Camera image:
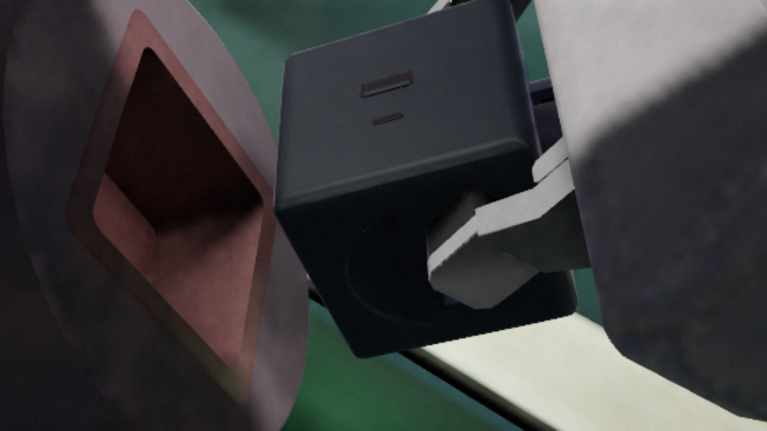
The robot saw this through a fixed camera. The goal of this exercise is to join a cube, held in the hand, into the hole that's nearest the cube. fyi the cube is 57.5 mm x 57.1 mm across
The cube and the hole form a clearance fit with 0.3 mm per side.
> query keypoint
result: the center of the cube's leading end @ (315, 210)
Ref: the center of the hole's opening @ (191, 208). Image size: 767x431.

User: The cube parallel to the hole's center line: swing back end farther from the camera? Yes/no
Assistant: no
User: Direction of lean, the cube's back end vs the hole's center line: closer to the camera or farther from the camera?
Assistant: farther
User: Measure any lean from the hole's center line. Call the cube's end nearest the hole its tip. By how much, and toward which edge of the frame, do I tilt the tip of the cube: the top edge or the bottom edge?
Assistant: 2° toward the bottom edge
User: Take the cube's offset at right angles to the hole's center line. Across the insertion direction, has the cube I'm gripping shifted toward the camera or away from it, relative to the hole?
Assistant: It has shifted away from the camera.
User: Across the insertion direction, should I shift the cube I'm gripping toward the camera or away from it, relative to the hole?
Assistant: I should shift it toward the camera.
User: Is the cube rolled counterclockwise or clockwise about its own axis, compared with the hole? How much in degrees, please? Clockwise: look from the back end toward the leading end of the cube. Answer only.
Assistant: 0°
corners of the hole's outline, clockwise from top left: (145, 39), (265, 201), (236, 374), (88, 218)
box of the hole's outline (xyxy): [88, 39, 265, 374]
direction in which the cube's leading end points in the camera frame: [-0.94, 0.21, 0.26]
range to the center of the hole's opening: 24.2 cm
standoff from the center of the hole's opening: 21.3 mm
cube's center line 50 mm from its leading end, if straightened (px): (507, 156)
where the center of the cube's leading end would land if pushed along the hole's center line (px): (241, 231)
